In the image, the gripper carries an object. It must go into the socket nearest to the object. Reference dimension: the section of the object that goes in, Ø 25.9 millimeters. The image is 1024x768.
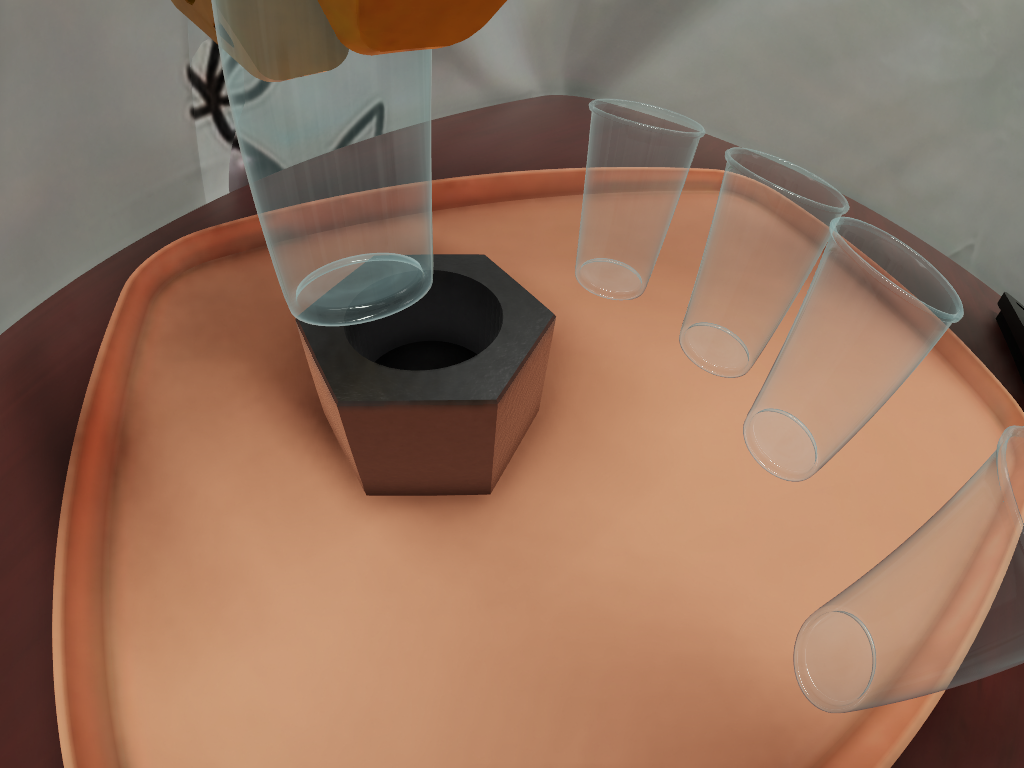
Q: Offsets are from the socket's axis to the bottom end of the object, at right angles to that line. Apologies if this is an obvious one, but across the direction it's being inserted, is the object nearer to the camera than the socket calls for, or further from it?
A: nearer
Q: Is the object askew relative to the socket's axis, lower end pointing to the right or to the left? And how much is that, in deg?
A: 3° right
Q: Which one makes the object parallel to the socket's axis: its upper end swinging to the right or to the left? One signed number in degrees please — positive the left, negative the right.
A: -3
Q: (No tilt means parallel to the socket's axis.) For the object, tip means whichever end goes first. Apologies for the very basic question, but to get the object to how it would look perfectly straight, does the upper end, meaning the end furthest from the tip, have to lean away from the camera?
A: No
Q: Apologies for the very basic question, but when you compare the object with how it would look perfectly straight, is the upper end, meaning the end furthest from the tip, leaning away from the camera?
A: Yes
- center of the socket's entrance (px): (422, 313)
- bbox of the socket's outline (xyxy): [343, 270, 502, 370]
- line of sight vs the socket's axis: 52°
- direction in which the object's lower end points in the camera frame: [0.01, 0.78, 0.62]
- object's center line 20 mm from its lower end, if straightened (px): (345, 167)
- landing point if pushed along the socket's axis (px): (368, 337)
